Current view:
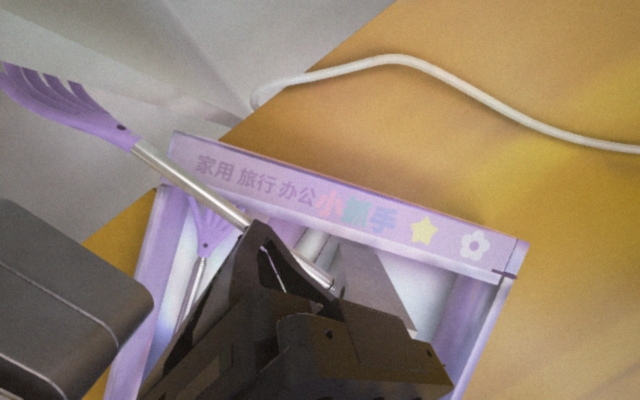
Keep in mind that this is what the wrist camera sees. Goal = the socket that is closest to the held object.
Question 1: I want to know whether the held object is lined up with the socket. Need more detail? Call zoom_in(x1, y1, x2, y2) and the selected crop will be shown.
zoom_in(260, 240, 360, 340)
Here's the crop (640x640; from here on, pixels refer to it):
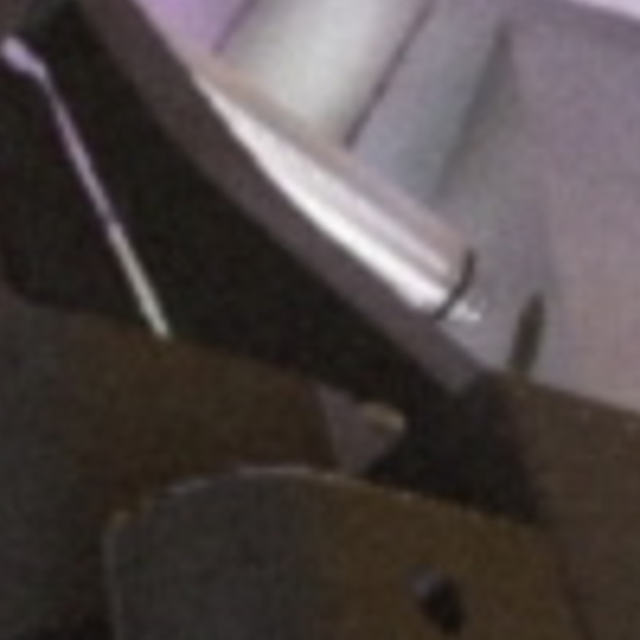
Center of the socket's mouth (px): (525, 346)
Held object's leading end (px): (481, 309)
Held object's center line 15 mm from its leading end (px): (368, 229)
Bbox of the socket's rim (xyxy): [505, 291, 544, 402]
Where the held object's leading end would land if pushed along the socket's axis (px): (530, 325)
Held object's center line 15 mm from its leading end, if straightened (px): (341, 264)
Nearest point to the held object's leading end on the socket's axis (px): (476, 330)
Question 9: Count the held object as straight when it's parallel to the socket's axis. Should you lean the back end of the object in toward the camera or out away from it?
away
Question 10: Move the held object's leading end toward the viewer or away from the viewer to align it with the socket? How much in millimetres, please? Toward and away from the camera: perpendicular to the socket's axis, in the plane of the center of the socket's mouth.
Unclear from this view: somewhere between 4.0 mm toward and 7.0 mm away. A closer look or another angle would help.
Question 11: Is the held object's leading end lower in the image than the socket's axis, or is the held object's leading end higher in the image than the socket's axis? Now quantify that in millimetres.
2.1 mm higher
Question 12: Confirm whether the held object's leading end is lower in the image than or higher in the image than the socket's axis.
Higher
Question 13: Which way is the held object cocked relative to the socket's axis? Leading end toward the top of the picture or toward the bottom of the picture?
Down
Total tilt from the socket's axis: 21.1 degrees
